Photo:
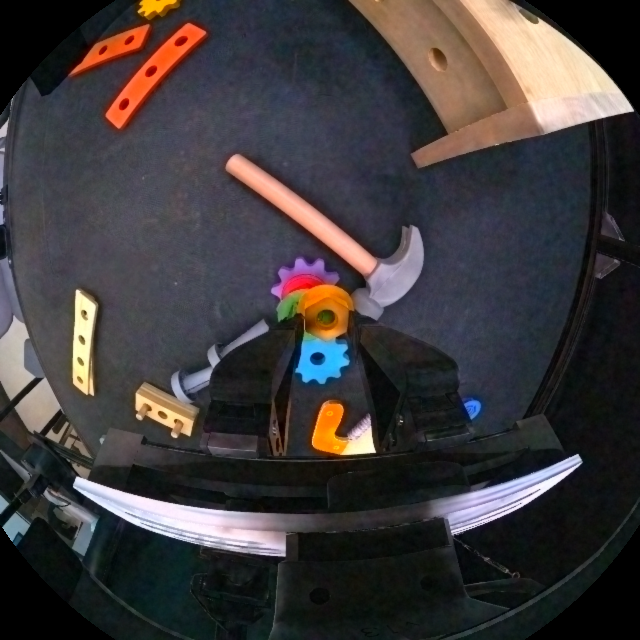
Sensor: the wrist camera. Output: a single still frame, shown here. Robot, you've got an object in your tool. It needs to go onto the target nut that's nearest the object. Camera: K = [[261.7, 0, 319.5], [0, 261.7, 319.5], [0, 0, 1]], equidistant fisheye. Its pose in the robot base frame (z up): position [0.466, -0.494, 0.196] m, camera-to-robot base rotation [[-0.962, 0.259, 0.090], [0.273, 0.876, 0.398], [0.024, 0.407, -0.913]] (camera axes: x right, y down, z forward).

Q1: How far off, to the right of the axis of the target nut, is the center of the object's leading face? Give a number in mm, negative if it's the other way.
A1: +12.3

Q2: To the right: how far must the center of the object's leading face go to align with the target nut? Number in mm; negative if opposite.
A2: -12.3

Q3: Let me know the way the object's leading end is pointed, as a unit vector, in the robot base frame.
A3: [0.01, -0.01, -1.00]

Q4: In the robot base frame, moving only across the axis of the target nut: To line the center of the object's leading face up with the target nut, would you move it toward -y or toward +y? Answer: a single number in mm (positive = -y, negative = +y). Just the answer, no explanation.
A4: -0.8

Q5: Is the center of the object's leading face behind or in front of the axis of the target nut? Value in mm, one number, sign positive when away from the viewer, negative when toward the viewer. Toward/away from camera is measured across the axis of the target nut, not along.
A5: -4.2

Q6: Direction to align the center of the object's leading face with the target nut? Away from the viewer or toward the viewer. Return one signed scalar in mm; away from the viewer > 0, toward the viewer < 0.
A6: +4.2

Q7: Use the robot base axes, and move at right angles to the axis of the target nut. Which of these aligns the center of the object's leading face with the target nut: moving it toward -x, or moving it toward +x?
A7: +x

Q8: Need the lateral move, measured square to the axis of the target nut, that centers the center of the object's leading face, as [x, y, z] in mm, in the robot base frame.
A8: [12.9, 0.8, 0.0]

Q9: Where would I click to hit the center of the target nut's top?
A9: [305, 316]

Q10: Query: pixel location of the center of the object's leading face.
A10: [325, 311]

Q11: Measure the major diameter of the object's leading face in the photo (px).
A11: 57

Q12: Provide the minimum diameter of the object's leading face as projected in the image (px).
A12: 53

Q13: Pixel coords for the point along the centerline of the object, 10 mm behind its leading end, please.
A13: [326, 318]

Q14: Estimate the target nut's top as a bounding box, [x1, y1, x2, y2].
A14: [277, 289, 333, 341]

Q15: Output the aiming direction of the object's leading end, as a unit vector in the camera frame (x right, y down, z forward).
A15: [-0.03, -0.41, 0.91]

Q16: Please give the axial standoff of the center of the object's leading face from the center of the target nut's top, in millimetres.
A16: 2.9

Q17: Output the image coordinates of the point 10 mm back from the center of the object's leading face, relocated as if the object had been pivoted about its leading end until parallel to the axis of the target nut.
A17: [326, 318]

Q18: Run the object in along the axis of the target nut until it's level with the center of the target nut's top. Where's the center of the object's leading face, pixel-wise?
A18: [325, 309]
